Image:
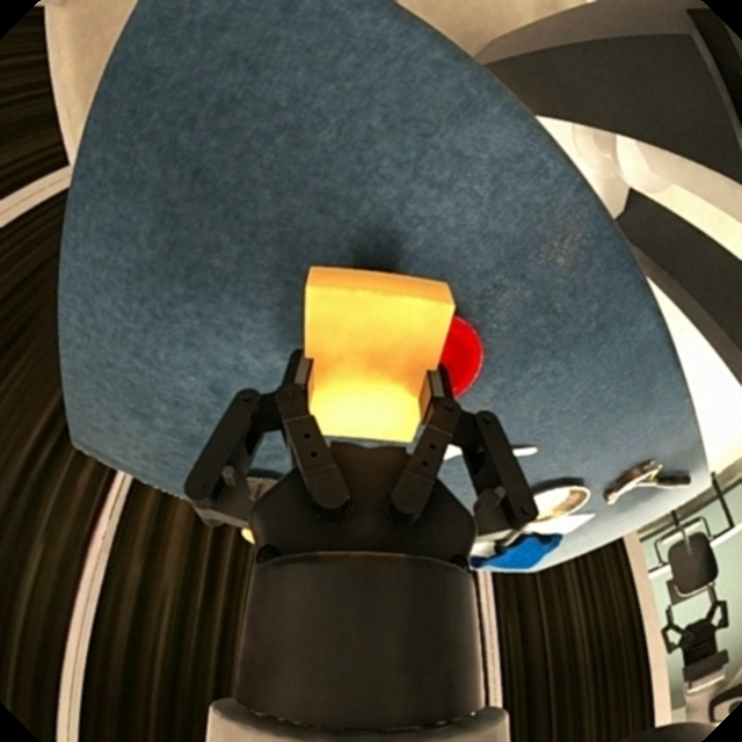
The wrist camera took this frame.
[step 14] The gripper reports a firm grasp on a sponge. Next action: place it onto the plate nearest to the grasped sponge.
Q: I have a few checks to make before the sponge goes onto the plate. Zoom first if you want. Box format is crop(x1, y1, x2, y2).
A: crop(160, 90, 560, 490)
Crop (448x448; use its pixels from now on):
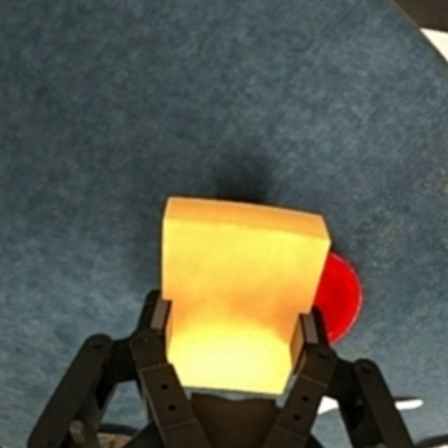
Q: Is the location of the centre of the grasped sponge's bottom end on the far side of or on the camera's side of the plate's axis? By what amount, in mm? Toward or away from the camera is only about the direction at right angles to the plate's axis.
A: 33 mm to the camera's side
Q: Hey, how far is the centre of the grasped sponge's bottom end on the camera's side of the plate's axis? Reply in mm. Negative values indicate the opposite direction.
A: +33
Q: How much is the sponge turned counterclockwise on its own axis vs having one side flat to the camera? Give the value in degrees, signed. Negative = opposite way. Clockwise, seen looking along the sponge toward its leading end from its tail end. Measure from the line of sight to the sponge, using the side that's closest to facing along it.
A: -5
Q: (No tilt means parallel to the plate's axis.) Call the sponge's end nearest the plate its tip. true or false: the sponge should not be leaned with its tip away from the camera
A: true
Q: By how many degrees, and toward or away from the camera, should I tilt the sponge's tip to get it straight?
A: 4 degrees, toward the camera.
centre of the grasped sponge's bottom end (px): (234,293)
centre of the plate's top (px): (283,308)
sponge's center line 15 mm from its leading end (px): (234,312)
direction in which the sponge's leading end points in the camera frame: [0.02, -0.65, 0.76]
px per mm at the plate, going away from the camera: 1.2
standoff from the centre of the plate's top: 22 mm
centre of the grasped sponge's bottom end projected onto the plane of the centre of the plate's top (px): (235,268)
